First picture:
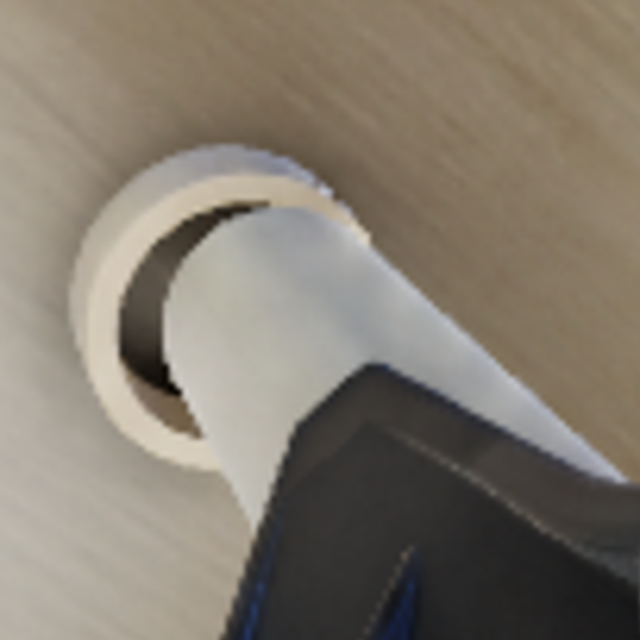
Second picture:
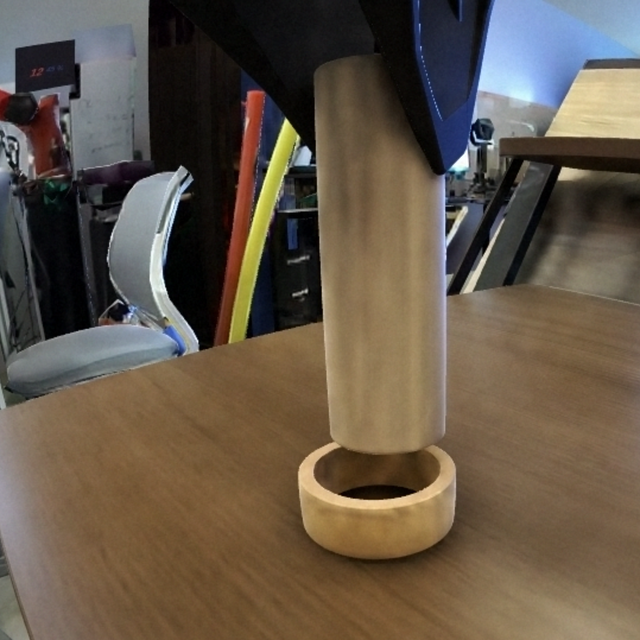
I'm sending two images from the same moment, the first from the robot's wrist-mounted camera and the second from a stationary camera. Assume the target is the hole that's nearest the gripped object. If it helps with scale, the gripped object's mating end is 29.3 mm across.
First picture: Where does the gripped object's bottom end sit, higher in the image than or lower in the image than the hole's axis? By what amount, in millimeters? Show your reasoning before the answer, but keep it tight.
Leading end at [274, 317], hole at [239, 322]
Gap along the axis ≈ 8.4 mm
Pushed straight in, it lands at [259, 296]
Its miss has a component of 23.7 px toward the top of the picture
Scale that way ≈ 7.29 px/mm
Offset = 23.7 / 7.29 = 3.3 mm
=> higher, 3.3 mm

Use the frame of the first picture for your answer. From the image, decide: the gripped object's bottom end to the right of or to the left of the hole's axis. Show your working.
Leading end at [274, 317], hole at [239, 322]
Gap along the axis ≈ 8.4 mm
Pushed straight in, it lands at [259, 296]
Its miss has a component of 19.9 px to the right
Scale that way ≈ 7.39 px/mm
Offset = 19.9 / 7.39 = 2.7 mm
=> right

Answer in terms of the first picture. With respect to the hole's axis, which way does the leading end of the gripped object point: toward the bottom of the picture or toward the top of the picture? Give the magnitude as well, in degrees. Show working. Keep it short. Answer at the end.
Leading end at [274, 317]
20 mm back along its center line: [314, 369]
If it were straight, that would be at [316, 376]
The difference has a component of 7.1 px toward the top of the picture
At about 8.22 px/mm, that's 7.1 / 8.22 = 0.9 mm
Its back end leans asin(0.9 / 20) = 3° that way, so its leading end points toward the bottom of the picture
=> down, 3°
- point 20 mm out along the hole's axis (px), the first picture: [276, 379]
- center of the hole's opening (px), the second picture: [376, 466]
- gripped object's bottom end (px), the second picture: [387, 432]
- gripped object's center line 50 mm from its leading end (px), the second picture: [381, 232]
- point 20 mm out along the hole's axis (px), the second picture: [374, 393]
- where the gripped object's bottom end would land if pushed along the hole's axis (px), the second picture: [388, 461]

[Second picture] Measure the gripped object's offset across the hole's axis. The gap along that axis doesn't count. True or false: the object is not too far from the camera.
False

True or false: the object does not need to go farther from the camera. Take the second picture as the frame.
True

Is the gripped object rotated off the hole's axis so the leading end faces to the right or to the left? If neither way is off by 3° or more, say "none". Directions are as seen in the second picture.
none

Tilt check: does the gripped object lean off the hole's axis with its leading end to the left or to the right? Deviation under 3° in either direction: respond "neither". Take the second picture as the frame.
neither

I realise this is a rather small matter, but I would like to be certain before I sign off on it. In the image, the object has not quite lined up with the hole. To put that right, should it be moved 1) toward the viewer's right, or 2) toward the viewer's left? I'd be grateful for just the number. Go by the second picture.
2
